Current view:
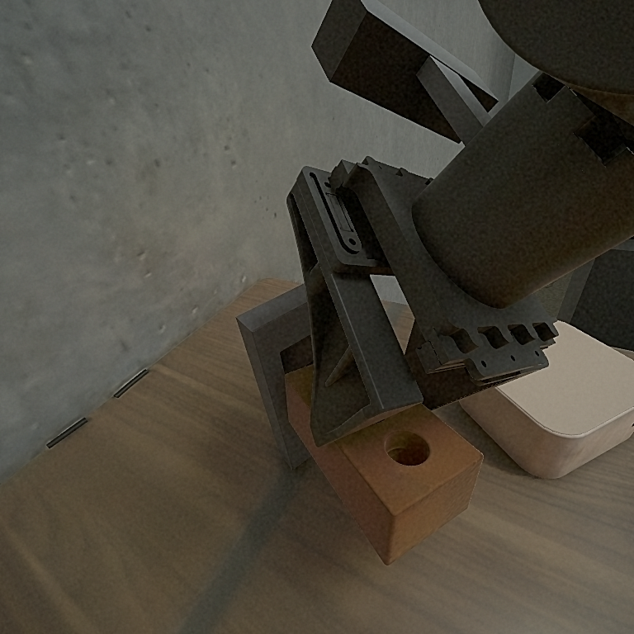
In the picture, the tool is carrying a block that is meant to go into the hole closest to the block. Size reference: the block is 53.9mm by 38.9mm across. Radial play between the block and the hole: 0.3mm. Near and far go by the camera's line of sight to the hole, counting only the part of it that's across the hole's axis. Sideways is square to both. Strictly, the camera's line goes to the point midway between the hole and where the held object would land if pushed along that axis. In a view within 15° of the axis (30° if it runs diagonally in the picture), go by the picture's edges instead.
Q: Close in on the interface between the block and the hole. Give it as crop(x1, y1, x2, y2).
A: crop(190, 270, 530, 610)
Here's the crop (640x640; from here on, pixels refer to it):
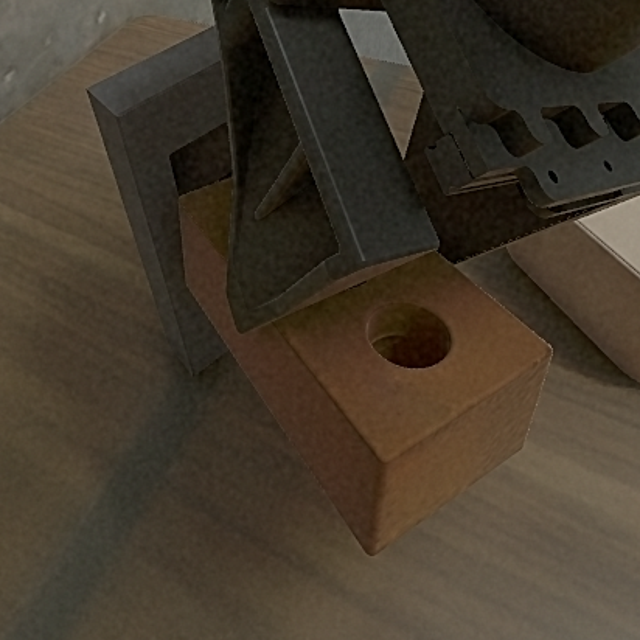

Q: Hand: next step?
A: Tilt the block's back end 5° toward the top of the picture and 7° away from the viewer, pivoting on its leading end. Roll it 8° anticlockwise, as seen from its back end. Move the block 13.6 mm toward the top of the picture and 10.5 mm toward the viewer. Then push it straight in.

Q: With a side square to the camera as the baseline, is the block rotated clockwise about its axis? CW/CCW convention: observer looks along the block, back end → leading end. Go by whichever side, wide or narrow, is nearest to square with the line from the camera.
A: Yes
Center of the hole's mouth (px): [241, 159]
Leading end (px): [248, 214]
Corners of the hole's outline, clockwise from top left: [168, 154], [295, 81], [301, 162], [188, 236]
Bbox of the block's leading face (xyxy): [176, 146, 311, 282]
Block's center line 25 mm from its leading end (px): [287, 256]
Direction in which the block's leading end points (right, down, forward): [-0.49, -0.41, 0.77]
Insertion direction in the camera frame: [-0.61, -0.41, 0.68]
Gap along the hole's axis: 10.0 mm
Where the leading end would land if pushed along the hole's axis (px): [231, 199]
